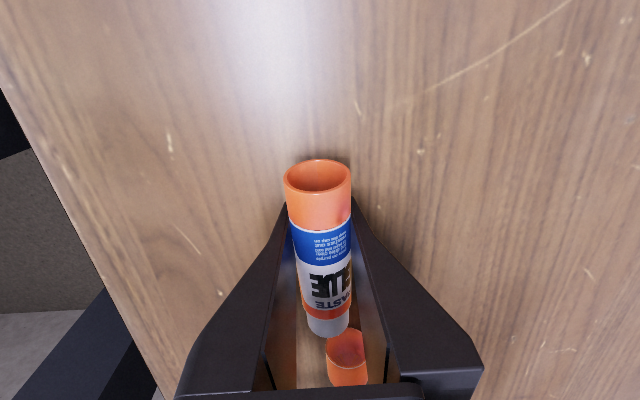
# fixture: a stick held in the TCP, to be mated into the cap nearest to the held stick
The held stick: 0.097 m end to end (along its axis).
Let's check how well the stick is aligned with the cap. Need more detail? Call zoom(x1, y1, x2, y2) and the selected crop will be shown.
zoom(210, 160, 450, 400)
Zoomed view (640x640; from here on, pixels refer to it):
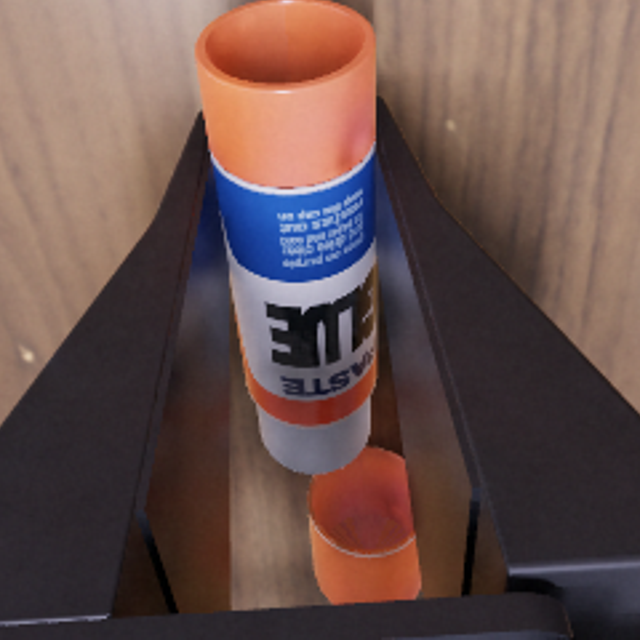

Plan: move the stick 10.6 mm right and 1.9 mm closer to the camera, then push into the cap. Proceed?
No. Swing the stick's back end 8° farther from the camera, pivoting on its leading end. Then make that move, and guide it straight in.

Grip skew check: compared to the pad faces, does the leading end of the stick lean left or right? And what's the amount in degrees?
1° left
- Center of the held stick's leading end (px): (315, 421)
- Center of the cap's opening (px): (367, 496)
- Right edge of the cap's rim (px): (423, 494)
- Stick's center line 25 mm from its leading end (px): (309, 348)
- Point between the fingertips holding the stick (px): (299, 129)
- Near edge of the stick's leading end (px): (316, 474)
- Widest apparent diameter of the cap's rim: 112 px
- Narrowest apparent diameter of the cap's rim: 99 px
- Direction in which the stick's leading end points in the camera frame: [0.06, 0.81, 0.58]
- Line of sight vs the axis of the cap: 36°
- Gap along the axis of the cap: 23.1 mm
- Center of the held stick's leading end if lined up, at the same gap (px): (364, 426)
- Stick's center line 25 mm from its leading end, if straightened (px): (308, 335)
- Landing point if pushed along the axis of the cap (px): (320, 490)
